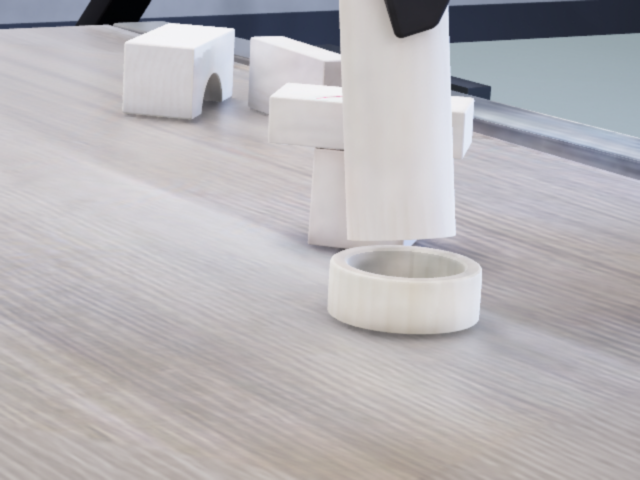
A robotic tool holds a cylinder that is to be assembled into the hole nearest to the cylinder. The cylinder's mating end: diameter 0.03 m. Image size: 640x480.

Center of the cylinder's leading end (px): (401, 237)
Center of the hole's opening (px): (406, 262)
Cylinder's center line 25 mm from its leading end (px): (397, 147)
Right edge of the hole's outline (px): (467, 265)
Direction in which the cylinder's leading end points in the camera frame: [0.04, 1.00, 0.05]
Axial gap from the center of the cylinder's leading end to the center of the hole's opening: 7.0 mm
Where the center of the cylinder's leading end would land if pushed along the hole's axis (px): (399, 262)
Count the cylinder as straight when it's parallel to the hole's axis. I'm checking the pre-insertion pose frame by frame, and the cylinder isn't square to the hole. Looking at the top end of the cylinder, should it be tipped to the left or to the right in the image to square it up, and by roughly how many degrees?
To the right, about 6°
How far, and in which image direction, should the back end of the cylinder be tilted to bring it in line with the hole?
6° to the right
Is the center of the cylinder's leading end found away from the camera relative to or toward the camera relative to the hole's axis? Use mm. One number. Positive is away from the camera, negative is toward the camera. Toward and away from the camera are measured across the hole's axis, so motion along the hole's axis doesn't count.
-0.5
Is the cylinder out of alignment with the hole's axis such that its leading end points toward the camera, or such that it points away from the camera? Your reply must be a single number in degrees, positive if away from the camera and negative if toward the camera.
-10
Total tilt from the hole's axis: 12°
